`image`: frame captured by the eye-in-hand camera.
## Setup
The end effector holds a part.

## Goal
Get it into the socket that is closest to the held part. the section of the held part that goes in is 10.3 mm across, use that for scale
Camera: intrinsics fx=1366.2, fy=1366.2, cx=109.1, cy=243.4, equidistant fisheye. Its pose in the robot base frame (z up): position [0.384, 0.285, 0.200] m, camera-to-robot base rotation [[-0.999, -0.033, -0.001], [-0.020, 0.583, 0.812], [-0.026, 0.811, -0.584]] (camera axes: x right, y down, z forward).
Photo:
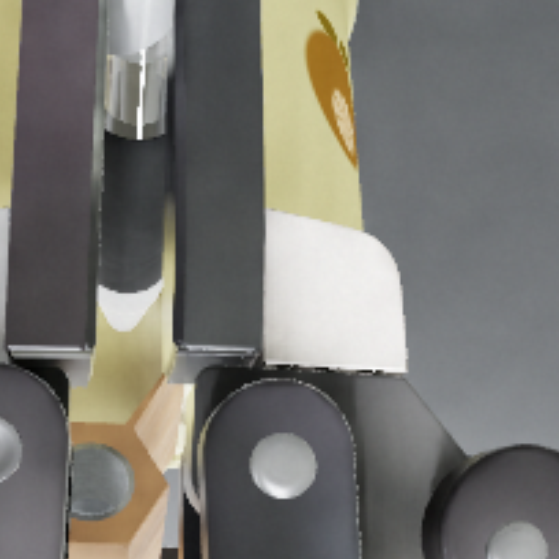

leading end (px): [123, 317]
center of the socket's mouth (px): [90, 481]
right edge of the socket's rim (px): [128, 482]
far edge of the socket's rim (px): [92, 447]
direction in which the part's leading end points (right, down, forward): [-0.02, 0.46, 0.89]
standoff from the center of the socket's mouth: 29.6 mm
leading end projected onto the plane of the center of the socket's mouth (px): [117, 423]
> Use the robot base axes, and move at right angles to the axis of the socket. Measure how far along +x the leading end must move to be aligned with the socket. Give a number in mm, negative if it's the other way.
3.7
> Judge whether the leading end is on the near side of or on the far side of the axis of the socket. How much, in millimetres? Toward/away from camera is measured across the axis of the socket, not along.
far side, 9.8 mm
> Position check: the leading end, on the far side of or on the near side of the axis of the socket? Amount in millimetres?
far side, 9.8 mm
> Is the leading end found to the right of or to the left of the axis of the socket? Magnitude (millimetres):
right, 3.7 mm
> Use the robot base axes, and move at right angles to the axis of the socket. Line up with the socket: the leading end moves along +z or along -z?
+z
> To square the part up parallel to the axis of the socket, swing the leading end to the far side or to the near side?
near side
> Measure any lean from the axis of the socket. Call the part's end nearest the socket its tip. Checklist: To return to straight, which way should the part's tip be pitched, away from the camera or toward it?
The tip should be pitched 9° toward the camera.
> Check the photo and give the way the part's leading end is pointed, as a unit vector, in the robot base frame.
[0.00, 0.99, -0.15]
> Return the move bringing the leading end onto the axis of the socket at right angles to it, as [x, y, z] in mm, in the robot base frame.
[3.7, 0.0, 9.8]
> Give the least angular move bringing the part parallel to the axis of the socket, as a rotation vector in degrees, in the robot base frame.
[9, 0, 0]
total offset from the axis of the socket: 10.5 mm
